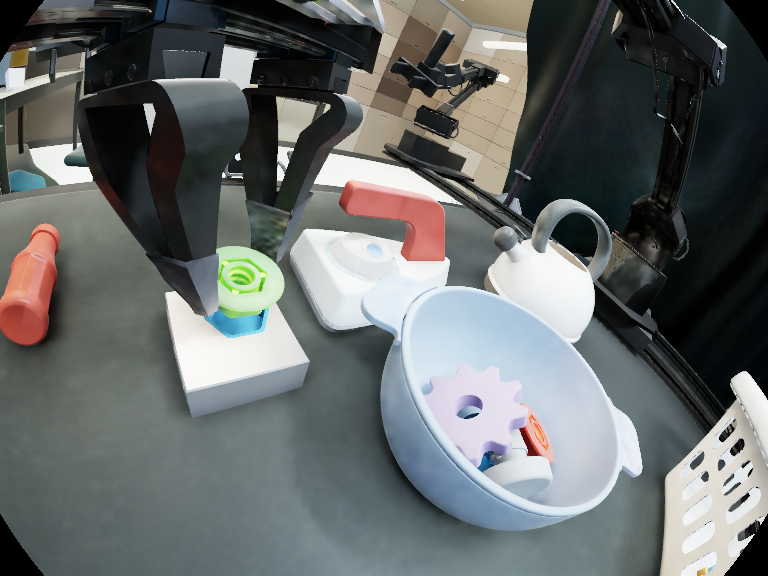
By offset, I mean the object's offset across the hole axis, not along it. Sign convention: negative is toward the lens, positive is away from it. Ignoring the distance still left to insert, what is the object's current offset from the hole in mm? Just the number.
-2

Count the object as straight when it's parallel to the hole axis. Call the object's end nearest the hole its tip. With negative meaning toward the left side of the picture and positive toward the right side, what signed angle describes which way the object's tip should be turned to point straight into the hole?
+4°

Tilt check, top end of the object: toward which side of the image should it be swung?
Left

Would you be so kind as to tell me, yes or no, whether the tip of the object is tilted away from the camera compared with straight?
Yes

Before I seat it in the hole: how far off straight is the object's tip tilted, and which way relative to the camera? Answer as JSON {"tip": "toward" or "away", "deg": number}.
{"tip": "away", "deg": 6}
